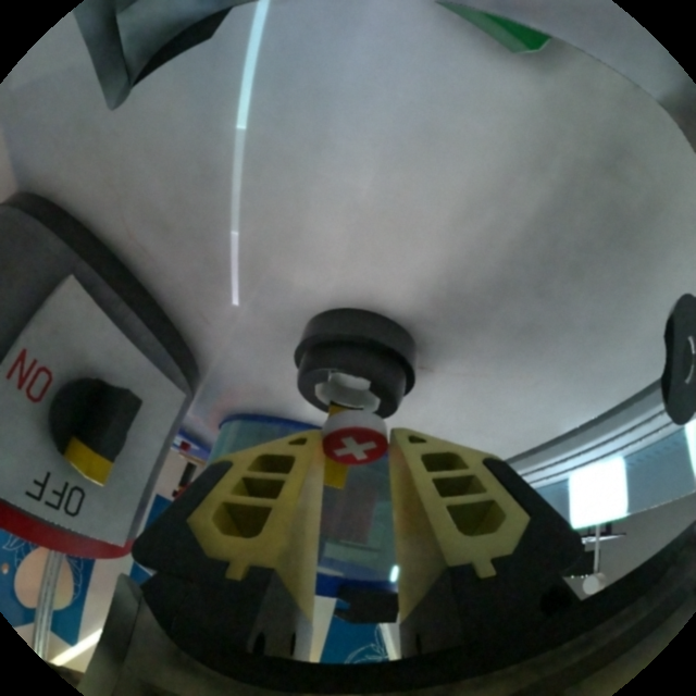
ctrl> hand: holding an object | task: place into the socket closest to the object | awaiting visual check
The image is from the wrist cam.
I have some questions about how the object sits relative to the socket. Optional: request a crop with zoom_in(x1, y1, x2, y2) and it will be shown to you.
zoom_in(290, 320, 490, 520)
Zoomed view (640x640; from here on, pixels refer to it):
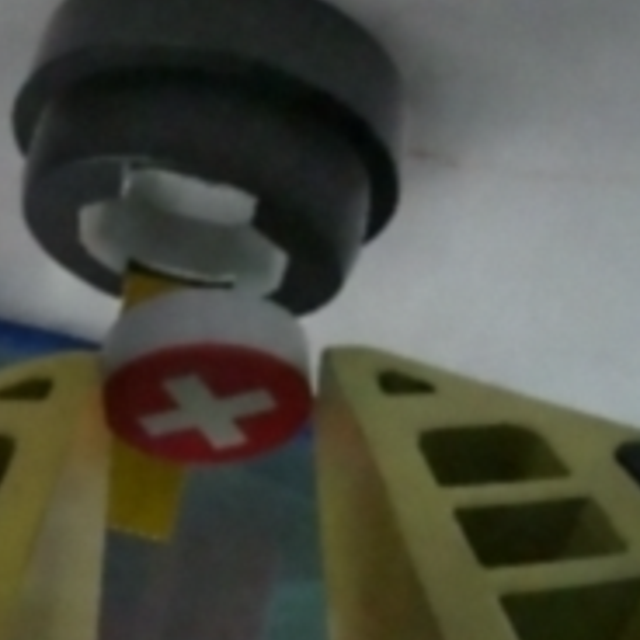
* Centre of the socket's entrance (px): (180, 247)
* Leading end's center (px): (205, 351)
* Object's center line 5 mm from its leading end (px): (206, 389)
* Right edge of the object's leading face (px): (305, 359)
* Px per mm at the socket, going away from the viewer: 3.7
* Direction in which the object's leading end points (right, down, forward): [0.00, -0.62, 0.78]
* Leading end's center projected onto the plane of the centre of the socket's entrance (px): (234, 226)
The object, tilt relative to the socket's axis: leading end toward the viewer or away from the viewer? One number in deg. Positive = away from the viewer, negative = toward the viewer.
16.0
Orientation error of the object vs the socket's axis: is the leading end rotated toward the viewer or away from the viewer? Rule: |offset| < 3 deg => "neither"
Away
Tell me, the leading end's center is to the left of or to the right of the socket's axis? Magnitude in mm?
5.7 mm right
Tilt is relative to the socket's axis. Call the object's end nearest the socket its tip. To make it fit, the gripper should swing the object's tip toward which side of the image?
Right
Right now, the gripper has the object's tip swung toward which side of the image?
Left
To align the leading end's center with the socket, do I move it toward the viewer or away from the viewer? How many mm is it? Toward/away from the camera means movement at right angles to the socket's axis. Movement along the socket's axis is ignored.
8.3 mm away
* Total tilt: 19.2 deg
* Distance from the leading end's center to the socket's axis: 10.0 mm
